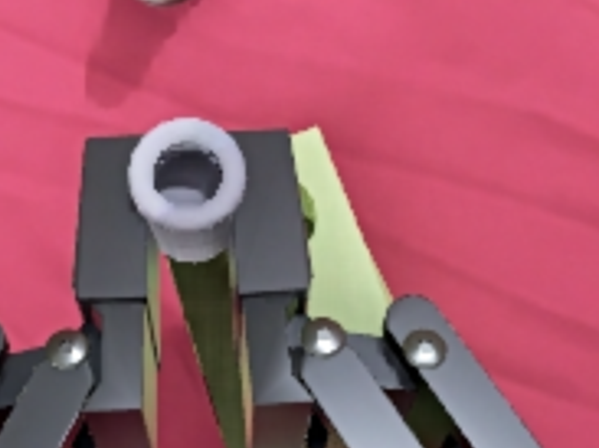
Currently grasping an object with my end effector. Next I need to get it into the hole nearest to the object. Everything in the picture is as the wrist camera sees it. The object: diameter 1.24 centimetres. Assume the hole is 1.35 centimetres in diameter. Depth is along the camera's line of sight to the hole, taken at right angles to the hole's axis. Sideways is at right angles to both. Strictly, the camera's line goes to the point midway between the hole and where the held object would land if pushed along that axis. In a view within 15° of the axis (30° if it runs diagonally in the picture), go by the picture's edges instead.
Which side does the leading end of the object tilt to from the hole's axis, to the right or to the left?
Left

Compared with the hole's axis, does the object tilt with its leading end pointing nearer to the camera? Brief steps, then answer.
If it were straight, the object would be seen about 25° from end-on
It's seen about 11° from end-on
Its rear end leans 25 - 11 = 14° nearer to the camera, so its leading end points further from the camera
=> No

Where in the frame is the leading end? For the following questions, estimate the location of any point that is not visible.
(191, 216)

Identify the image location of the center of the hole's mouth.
(266, 218)

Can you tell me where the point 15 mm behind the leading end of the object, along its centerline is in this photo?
(189, 192)

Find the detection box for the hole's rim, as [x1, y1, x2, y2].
[218, 172, 316, 265]

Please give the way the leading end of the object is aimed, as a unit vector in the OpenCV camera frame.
[-0.04, 0.13, 0.99]

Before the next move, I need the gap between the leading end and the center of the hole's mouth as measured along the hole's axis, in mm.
4.8

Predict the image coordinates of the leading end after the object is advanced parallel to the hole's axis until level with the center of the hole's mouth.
(199, 229)

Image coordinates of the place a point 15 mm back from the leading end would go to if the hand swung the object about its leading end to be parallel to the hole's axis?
(163, 169)
